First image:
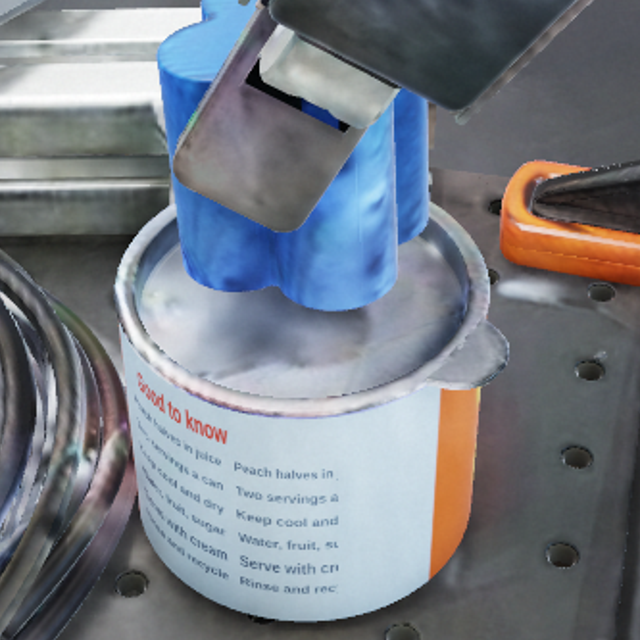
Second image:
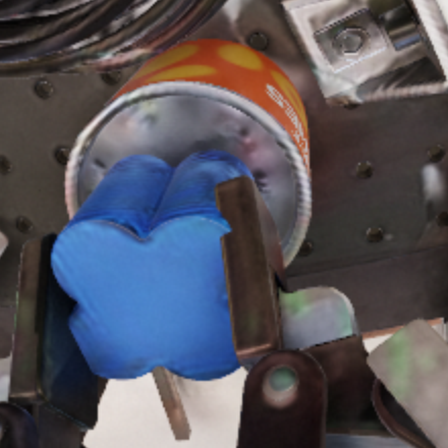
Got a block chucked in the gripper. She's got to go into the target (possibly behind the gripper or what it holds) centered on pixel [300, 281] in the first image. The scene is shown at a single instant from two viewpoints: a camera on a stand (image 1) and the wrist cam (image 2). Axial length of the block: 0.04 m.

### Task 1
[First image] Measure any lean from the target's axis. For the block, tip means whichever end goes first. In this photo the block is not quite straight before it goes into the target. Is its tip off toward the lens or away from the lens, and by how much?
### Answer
Toward the lens, 3°

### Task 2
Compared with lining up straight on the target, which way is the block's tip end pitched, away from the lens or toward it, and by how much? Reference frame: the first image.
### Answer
Toward the lens, 3°

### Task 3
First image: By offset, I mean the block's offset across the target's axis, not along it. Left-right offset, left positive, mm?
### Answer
-1 mm

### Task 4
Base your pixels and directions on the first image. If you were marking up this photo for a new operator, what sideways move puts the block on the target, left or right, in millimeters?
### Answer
Left, 1 mm

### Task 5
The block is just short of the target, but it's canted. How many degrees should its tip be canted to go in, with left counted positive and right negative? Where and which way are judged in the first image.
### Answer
+4°

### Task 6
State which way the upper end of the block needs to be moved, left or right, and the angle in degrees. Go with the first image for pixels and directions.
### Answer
Right, 4 degrees
